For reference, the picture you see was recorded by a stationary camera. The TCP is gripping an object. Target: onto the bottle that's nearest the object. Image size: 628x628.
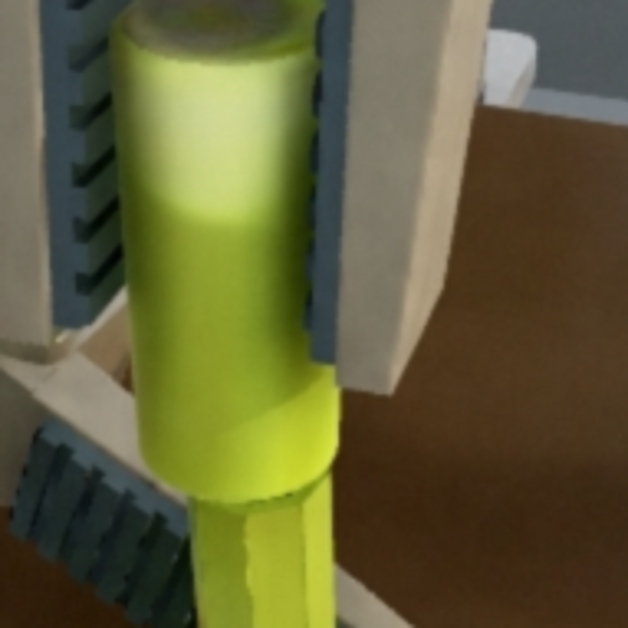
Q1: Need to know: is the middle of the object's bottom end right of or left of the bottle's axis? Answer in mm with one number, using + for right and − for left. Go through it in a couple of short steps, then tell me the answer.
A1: Bottom at (238, 447), bottle at (256, 466)
Gap along the axis ≈ 5.2 mm
Pushed straight on, it lands at (241, 495)
Its miss has a component of 16.5 px left
Scale that way ≈ 11.6 px/mm
Offset = 16.5 / 11.6 = 1.4 mm
So: -1.4
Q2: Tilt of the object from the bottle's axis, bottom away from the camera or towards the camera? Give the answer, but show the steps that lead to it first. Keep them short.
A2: If it were straight, the object would be seen about 52° from end-on
It's seen about 55° from end-on
Its top leans 55 - 52 = 3° away from the camera, so its bottom points towards the camera
So: Towards
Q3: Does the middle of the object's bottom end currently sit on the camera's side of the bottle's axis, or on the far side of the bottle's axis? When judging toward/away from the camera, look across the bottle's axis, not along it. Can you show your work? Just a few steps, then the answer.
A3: Bottom at (238, 447), bottle at (256, 466)
Gap along the axis ≈ 5.2 mm
Pushed straight on, it lands at (241, 495)
Its miss has a component of 28.3 px towards the camera
Scale that way ≈ 7.37 px/mm
Offset = 28.3 / 7.37 = 3.8 mm
So: Camera's side
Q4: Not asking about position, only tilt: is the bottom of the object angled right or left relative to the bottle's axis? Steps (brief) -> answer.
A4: Bottom at (238, 447)
30 mm back along its center line: (231, 109)
If it were straight, that would be at (218, 122)
The difference has a component of 13.5 px right
At about 13.73 px/mm, that's 13.5 / 13.73 = 1.0 mm
Its top leans asin(1.0 / 30) = 2° that way, so its bottom points left
So: Left
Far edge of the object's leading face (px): (235, 393)
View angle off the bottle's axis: 51°
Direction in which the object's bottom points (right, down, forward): [0.01, 0.77, 0.64]
